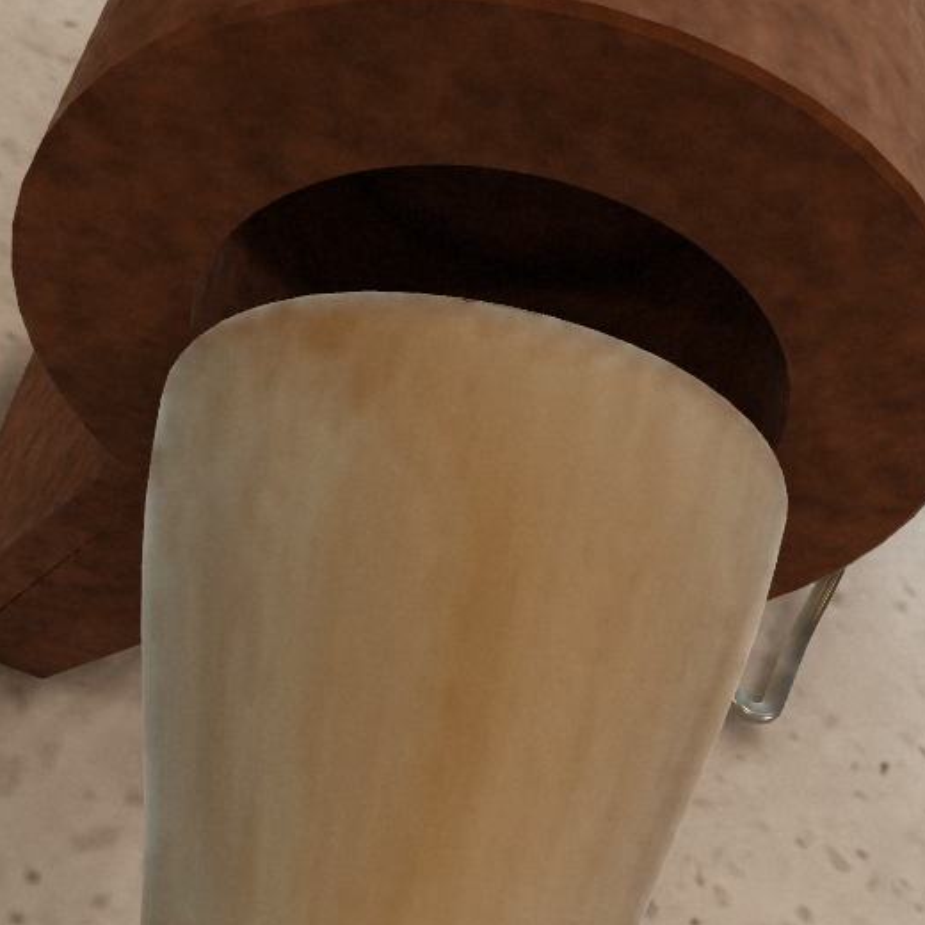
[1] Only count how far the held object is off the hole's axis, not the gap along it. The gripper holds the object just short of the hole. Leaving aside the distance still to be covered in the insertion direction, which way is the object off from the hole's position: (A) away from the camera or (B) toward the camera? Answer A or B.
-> B
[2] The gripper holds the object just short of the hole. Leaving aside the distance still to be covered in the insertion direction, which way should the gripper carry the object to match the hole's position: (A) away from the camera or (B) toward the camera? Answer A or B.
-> A
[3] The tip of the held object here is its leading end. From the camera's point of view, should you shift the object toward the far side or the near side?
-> The far side
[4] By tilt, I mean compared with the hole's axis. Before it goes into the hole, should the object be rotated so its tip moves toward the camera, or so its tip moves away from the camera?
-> It should be rotated so its tip moves away from the camera.
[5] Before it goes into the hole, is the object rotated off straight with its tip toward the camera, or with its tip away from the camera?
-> It's rotated with its tip toward the camera.
